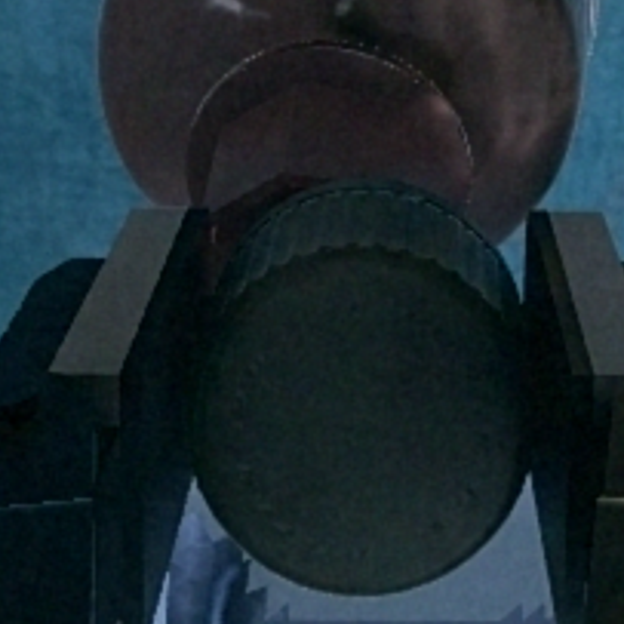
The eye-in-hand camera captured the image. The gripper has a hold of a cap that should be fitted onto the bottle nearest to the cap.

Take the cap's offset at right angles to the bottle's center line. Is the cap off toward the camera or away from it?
away
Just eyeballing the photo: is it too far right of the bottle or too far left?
It's too far right.
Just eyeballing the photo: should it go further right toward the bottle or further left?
It should go further left.
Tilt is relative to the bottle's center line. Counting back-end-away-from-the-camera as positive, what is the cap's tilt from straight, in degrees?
-18.3 degrees
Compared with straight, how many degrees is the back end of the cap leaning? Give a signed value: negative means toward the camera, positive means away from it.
-18.3°
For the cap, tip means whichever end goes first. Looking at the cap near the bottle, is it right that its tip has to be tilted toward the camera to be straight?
Yes
